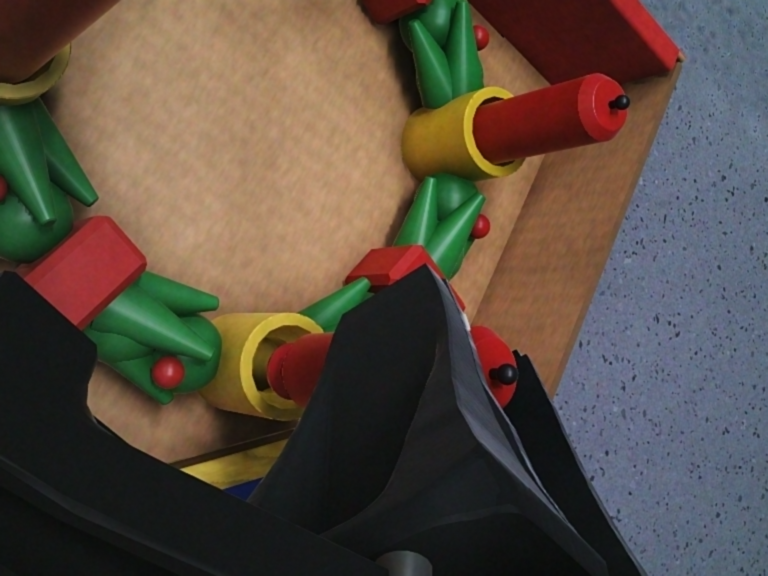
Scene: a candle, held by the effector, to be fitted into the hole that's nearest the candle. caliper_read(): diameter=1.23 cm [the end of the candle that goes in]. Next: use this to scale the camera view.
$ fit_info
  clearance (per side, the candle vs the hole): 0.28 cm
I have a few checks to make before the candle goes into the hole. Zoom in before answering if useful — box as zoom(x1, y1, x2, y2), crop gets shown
zoom(200, 280, 360, 440)
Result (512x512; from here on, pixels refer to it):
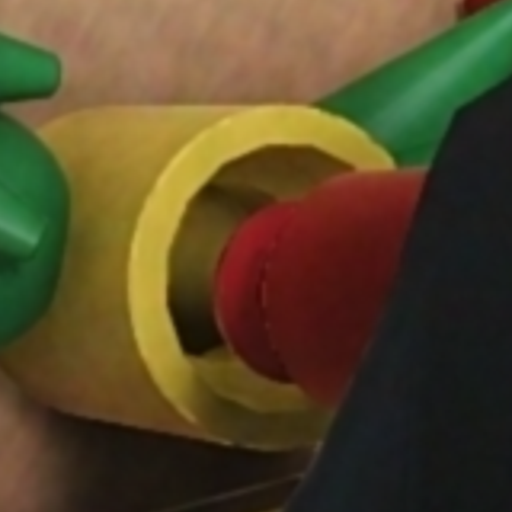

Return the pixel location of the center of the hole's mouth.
[286, 277]

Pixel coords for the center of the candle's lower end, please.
[281, 292]

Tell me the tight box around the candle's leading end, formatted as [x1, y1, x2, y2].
[204, 202, 354, 382]

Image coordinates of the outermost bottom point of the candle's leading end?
[274, 382]

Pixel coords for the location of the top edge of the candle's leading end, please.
[288, 202]

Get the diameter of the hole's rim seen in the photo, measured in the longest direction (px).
269

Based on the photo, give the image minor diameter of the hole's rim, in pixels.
232

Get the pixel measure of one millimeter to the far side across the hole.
12.5

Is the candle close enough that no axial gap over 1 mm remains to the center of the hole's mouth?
no

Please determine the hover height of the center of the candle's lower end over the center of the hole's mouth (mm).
4.3

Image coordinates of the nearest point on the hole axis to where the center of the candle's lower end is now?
[317, 280]

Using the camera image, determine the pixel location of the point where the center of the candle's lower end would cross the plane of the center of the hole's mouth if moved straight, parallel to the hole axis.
[250, 289]

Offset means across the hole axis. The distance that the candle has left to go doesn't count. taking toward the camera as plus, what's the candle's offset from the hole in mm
+2.7 mm

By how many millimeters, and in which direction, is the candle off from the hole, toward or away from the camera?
2.7 mm toward the camera

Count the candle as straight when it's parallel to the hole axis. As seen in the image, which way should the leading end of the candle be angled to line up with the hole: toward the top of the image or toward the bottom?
top

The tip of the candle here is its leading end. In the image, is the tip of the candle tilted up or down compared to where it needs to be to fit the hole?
down

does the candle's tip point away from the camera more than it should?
no
